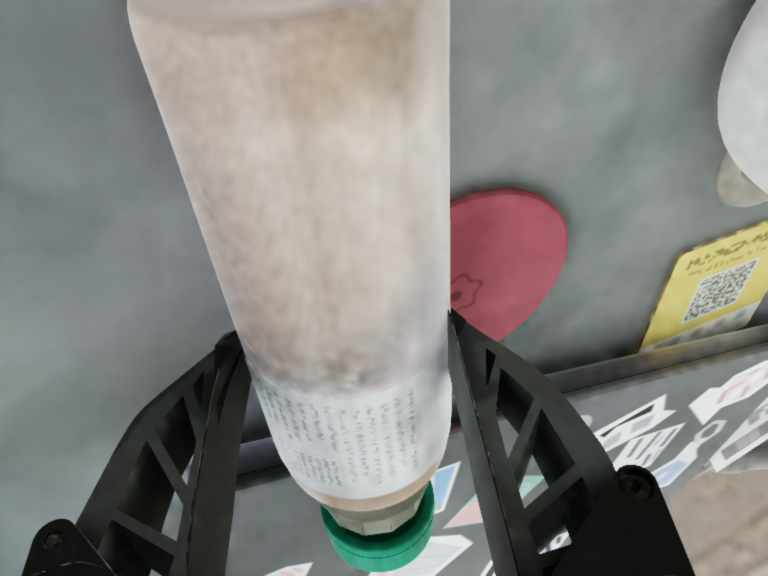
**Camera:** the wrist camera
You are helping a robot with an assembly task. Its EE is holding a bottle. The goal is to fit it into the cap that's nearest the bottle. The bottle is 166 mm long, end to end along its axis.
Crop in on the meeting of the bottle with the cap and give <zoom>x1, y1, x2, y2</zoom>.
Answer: <zoom>120, 146, 550, 576</zoom>
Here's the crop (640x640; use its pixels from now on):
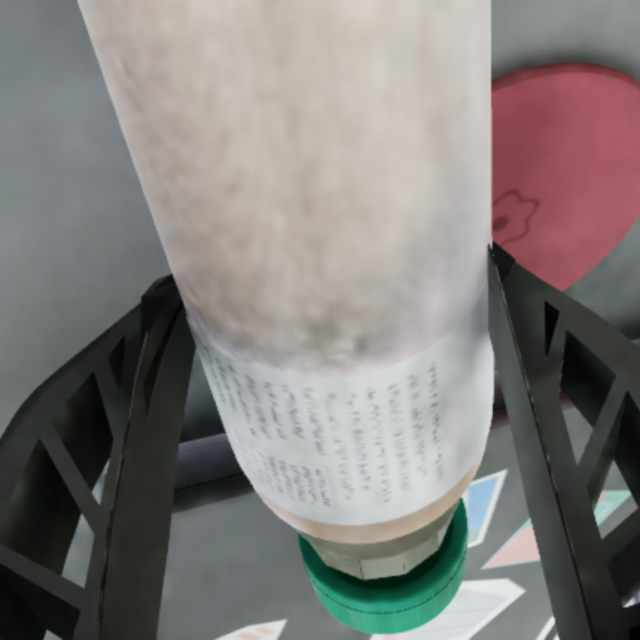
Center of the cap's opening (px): (382, 521)
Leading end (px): (377, 506)
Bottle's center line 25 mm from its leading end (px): (366, 445)
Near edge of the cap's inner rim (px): (392, 588)
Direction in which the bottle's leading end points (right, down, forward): [0.08, 0.72, 0.69]
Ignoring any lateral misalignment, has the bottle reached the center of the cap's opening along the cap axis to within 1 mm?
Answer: No
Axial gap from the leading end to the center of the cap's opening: 11 mm
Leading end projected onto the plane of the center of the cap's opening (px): (381, 532)
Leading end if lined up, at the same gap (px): (378, 494)
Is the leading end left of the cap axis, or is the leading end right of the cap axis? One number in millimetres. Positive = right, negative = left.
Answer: -1
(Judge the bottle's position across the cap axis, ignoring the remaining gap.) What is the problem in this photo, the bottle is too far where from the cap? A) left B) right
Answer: A
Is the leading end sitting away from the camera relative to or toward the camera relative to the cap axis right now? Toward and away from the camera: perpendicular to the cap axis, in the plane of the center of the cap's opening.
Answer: Toward
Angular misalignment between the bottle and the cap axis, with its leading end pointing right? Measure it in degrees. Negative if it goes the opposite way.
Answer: 0
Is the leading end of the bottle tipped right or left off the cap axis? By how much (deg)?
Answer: 0 degrees
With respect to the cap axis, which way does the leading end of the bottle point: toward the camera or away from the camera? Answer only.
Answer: Away
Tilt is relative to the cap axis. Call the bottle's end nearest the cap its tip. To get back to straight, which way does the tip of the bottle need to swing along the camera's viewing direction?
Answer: Toward the camera
